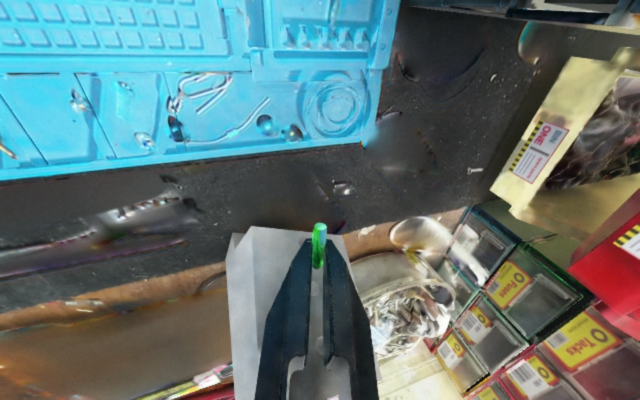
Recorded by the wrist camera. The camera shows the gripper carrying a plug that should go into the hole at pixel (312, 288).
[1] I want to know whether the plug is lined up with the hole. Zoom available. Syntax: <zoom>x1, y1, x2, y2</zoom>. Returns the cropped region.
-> <zoom>260, 200, 380, 320</zoom>
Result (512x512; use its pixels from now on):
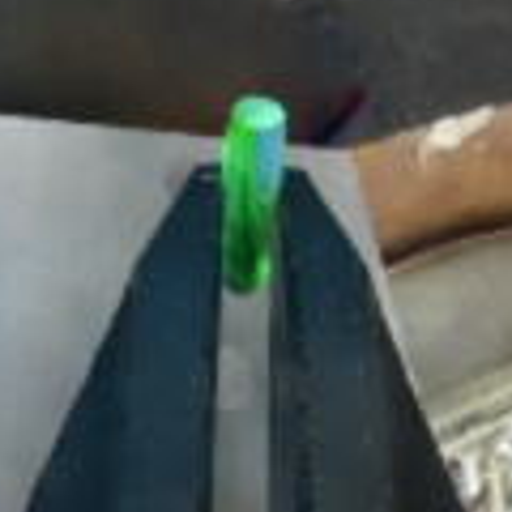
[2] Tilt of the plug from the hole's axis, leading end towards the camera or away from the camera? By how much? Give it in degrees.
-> Away, 8 degrees
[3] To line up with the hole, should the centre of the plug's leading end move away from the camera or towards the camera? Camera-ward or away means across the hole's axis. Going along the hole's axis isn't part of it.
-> Away
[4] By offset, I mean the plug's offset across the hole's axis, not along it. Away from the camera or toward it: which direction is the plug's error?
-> Toward the camera.
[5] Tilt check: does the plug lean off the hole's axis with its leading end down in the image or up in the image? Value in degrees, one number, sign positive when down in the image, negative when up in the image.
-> 30
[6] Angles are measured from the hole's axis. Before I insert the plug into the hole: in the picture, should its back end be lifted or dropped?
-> Dropped
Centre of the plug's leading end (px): [241, 282]
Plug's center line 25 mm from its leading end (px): [261, 122]
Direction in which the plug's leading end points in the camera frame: [-0.10, 0.85, 0.52]
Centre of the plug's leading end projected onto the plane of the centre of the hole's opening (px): [147, 353]
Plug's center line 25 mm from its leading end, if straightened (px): [359, 192]
